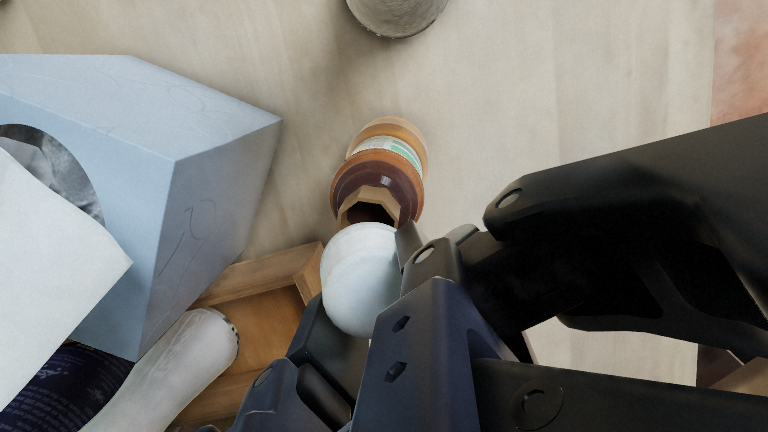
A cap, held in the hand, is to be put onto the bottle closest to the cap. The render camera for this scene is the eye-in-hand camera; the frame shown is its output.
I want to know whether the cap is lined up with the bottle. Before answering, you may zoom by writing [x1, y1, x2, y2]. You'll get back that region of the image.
[270, 160, 430, 320]
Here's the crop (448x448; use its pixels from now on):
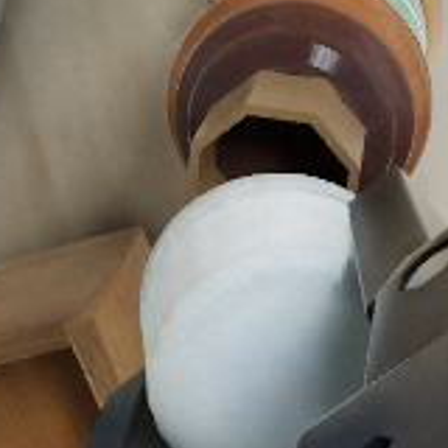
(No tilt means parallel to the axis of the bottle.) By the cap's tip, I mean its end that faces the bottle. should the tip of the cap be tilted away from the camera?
no
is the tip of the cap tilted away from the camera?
yes
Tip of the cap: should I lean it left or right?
Right.
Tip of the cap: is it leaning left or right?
Left.
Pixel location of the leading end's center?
[275, 298]
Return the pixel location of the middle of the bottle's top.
[271, 189]
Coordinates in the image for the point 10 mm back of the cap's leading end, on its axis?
[283, 340]
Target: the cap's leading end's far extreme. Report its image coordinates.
[243, 414]
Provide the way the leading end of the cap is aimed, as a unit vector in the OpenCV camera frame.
[-0.11, -0.32, 0.94]
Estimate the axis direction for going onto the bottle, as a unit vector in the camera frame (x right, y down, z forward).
[0.08, -0.35, 0.93]
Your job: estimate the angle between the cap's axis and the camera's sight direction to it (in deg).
26
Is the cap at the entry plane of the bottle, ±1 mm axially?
no
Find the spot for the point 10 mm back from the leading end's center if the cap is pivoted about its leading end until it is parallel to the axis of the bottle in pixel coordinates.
[264, 343]
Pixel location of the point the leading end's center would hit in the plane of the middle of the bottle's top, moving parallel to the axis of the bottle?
[301, 200]
